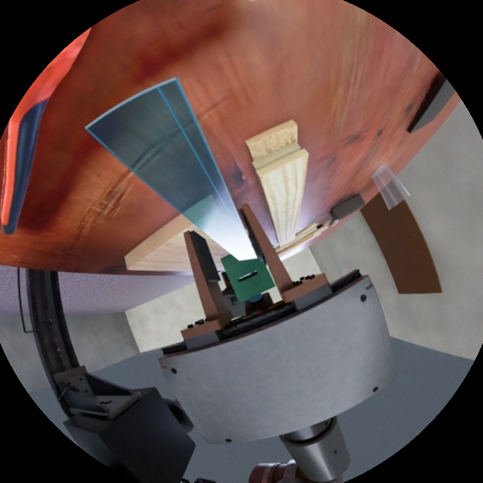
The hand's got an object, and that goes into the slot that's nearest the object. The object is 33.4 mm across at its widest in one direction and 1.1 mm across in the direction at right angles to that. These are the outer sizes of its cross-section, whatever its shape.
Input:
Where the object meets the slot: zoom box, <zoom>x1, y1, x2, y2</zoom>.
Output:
<zoom>180, 210, 280, 310</zoom>
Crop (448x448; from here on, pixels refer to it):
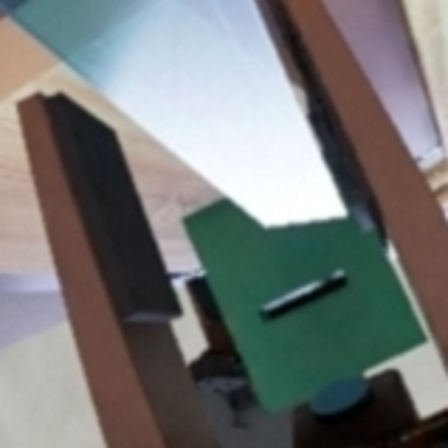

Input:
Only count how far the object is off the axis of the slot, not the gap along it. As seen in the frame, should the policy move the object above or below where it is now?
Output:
Below

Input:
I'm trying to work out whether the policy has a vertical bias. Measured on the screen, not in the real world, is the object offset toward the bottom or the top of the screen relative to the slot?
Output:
Top

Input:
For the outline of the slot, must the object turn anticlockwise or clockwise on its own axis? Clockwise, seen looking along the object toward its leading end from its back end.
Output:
anticlockwise

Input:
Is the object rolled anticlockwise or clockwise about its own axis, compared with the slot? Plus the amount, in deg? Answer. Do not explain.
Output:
clockwise, 17.6°

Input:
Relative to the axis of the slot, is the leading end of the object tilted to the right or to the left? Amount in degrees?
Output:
left, 0.6°

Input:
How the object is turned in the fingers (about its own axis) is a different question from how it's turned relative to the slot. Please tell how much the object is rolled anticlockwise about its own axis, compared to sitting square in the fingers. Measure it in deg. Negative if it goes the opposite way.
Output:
-16.0

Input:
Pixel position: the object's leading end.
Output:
(305, 219)

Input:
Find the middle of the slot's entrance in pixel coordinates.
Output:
(302, 297)

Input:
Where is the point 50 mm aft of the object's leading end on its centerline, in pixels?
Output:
(291, 201)

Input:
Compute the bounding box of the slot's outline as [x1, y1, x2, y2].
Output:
[257, 269, 349, 324]

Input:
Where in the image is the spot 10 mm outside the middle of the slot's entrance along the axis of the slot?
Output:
(299, 296)

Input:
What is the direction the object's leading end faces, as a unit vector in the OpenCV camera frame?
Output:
[0.14, 0.22, 0.96]

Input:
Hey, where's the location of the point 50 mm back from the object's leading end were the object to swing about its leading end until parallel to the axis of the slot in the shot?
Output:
(289, 201)

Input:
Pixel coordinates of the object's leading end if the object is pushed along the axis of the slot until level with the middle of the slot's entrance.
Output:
(306, 220)
